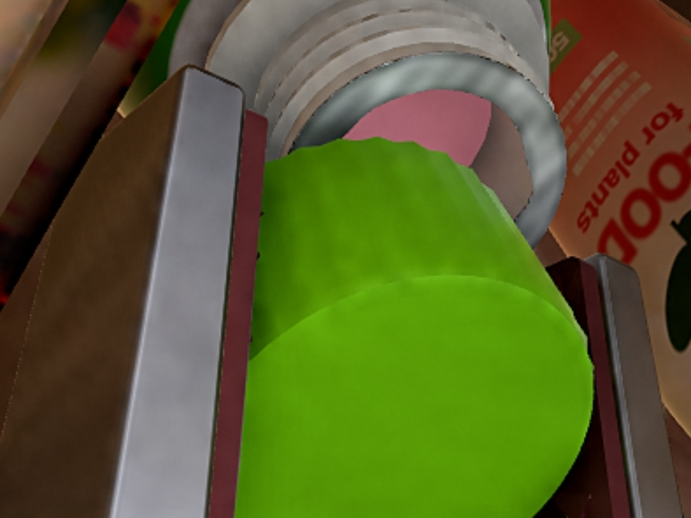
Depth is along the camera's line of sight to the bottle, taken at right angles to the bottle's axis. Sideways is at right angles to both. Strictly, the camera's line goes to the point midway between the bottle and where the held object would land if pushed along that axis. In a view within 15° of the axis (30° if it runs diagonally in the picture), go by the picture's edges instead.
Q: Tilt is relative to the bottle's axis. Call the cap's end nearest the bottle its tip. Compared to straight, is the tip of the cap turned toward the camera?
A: Yes
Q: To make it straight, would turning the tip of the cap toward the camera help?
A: No
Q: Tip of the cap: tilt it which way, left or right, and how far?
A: 2° to the right
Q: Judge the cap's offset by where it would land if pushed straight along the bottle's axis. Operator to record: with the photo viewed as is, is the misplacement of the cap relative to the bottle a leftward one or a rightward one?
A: Leftward
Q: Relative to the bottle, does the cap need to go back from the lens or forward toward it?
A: Forward toward the lens, 4.1 mm.
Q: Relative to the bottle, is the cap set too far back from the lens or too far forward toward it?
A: Too far back from the lens, 4.1 mm.
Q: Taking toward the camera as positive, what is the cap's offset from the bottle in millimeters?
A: -4.1 mm
